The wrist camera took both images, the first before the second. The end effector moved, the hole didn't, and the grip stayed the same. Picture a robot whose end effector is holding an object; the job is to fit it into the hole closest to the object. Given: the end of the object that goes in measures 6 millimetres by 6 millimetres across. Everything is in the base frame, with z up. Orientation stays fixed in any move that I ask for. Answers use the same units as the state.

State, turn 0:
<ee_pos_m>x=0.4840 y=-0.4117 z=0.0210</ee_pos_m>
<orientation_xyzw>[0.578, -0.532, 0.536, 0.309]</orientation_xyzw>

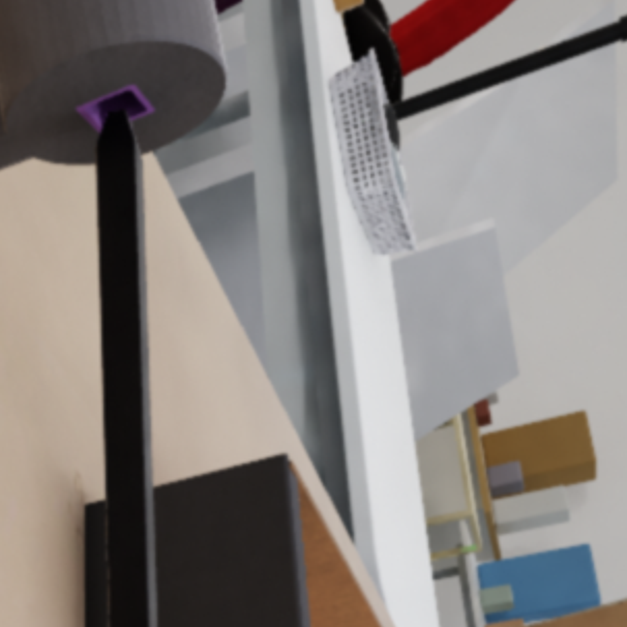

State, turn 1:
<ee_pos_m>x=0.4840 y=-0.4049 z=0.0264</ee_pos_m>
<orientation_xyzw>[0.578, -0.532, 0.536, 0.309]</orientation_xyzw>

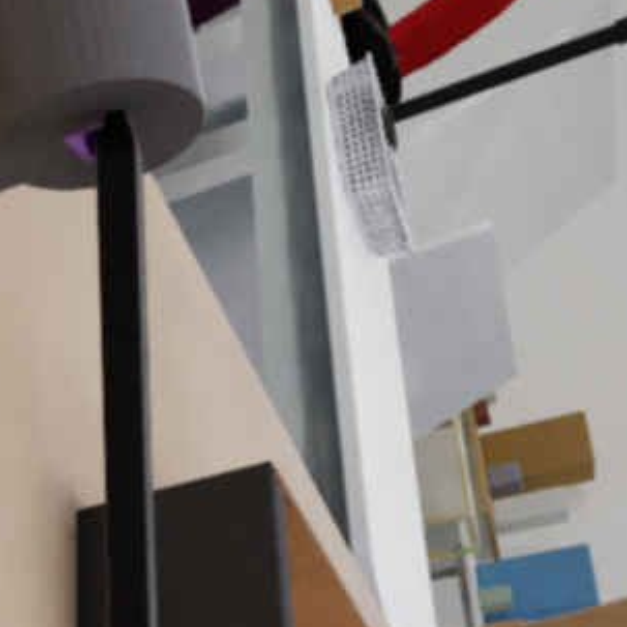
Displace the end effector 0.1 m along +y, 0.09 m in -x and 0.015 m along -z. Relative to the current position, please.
x=-0.0900 y=0.1000 z=-0.0150
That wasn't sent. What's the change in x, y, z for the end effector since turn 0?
x=0.0000 y=0.0068 z=0.0054
